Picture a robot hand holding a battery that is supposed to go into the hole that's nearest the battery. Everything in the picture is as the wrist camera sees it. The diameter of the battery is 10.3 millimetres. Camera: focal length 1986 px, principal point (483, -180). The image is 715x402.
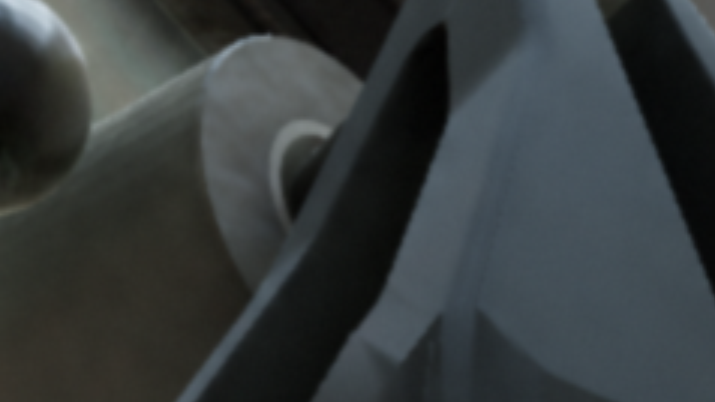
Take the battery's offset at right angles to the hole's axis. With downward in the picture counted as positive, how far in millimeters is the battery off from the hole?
+1 mm
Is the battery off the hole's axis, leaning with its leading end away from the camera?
yes
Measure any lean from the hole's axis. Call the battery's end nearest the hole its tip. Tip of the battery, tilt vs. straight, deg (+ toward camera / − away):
-9.4°
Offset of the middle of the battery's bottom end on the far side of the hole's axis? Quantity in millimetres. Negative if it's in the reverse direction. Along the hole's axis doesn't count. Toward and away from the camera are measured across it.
-4
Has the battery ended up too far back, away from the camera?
No
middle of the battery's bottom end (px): (326, 218)
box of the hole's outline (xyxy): [280, 134, 382, 278]
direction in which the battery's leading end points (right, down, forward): [-0.57, 0.64, 0.51]
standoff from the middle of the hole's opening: 1 mm
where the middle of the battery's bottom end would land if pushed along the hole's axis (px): (317, 223)
